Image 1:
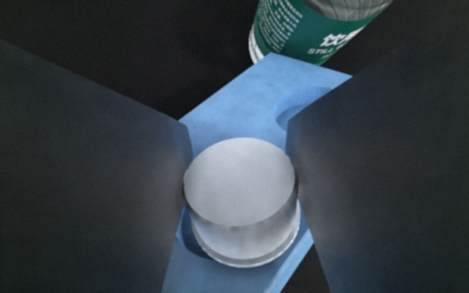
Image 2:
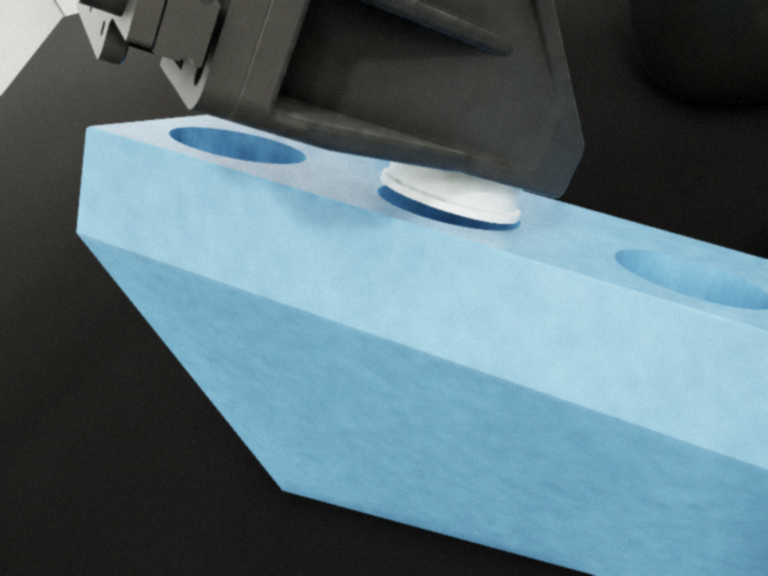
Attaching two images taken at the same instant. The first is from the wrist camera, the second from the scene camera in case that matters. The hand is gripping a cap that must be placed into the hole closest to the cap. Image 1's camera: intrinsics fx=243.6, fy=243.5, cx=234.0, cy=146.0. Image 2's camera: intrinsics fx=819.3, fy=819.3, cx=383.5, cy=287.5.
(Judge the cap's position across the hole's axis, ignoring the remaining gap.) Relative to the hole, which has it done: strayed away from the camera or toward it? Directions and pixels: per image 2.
toward
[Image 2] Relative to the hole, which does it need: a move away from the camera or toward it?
away
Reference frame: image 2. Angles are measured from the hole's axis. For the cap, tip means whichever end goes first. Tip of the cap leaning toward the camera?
Yes
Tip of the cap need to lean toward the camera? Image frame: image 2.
No
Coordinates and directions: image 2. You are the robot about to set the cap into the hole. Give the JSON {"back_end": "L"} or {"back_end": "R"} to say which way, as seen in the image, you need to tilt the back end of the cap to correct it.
{"back_end": "L"}
